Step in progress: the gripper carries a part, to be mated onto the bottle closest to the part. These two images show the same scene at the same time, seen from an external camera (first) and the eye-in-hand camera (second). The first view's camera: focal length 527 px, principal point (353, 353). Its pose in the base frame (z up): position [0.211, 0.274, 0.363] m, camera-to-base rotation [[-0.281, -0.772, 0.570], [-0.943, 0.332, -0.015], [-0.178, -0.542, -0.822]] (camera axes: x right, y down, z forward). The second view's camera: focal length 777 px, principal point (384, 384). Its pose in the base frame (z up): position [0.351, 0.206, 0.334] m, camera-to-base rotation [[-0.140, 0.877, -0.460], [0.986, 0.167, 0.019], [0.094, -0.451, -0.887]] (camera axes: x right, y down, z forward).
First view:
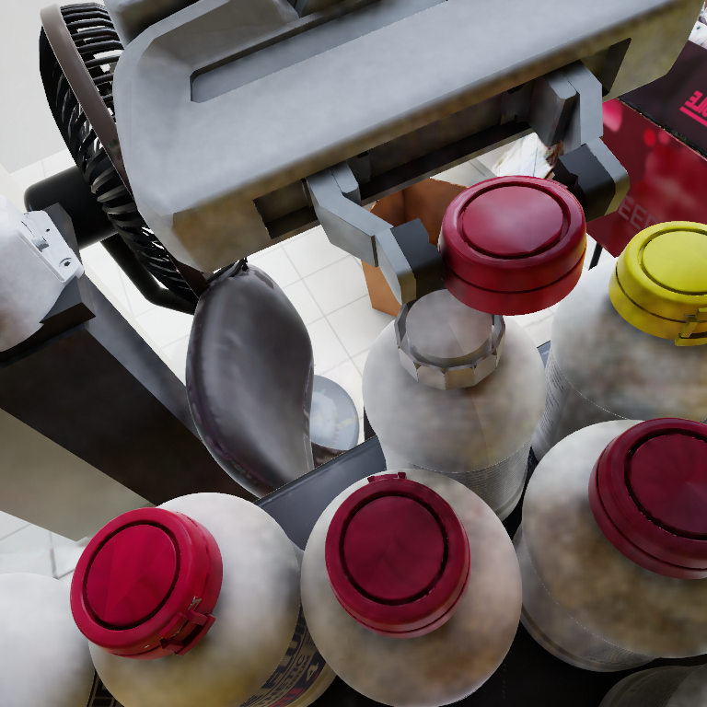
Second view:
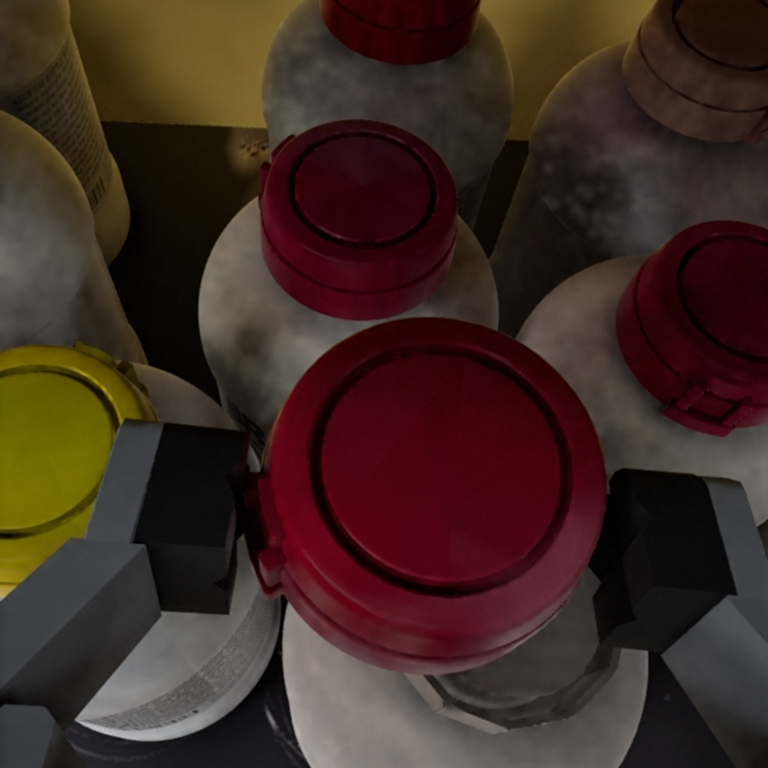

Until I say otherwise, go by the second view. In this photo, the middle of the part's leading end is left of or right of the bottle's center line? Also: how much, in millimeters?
20.1 mm left

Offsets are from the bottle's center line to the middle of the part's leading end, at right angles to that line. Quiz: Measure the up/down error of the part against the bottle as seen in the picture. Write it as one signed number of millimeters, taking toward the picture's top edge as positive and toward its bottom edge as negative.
+6.2 mm

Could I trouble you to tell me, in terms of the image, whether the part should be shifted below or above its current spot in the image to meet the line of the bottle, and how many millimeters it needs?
Below, 6.2 mm
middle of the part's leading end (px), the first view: (510, 259)
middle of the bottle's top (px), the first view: (448, 322)
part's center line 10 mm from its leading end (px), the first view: (512, 236)
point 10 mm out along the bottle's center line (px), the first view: (447, 305)
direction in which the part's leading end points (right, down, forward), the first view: [0.19, 0.54, 0.82]
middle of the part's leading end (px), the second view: (413, 508)
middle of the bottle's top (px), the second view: (513, 596)
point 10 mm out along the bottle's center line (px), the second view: (529, 583)
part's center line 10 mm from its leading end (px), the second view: (423, 484)
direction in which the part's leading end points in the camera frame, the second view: [-0.10, 0.44, 0.89]
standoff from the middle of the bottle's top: 26.4 mm
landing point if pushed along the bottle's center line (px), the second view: (393, 556)
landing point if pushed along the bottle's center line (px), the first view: (505, 309)
